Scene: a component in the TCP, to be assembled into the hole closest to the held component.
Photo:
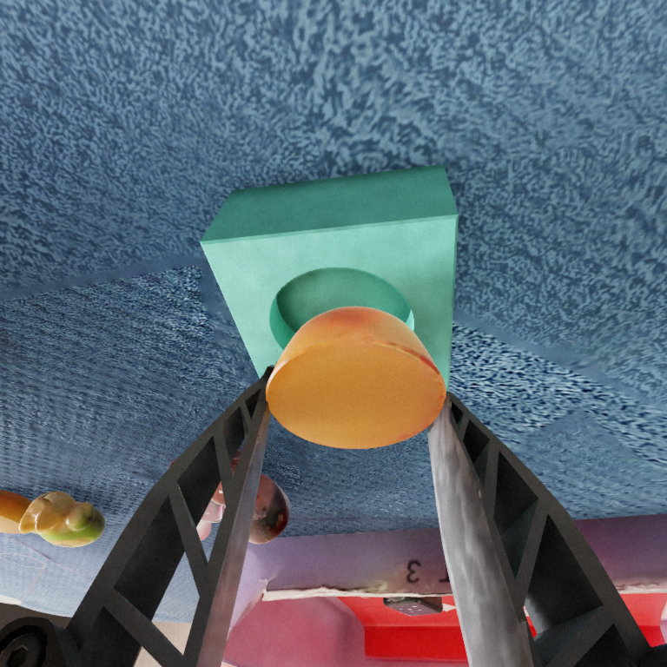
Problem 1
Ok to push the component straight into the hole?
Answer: No. Tilt the component's tail end 4 deg to the left, pivoting on its leading end. Move the component 4.0 mm to the left. Then guide it straight in.

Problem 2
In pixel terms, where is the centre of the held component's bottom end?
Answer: [354, 349]

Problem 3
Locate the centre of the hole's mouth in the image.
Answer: [340, 327]

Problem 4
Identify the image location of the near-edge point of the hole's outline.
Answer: [344, 267]

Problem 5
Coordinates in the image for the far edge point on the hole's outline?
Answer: [337, 374]

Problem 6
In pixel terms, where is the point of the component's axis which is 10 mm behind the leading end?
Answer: [354, 380]

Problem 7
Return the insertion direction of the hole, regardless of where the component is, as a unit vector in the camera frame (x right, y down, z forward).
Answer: [0.09, -0.69, 0.72]

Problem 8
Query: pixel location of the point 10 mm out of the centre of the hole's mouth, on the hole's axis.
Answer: [337, 354]

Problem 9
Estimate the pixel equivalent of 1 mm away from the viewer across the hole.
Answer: 2.8

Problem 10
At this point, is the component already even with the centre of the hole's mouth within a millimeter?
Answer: no

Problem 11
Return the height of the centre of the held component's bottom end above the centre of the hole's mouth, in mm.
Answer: 7.4 mm

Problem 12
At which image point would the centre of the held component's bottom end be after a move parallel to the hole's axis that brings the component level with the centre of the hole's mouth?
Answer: [355, 330]

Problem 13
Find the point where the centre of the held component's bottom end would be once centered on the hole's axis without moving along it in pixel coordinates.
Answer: [338, 347]
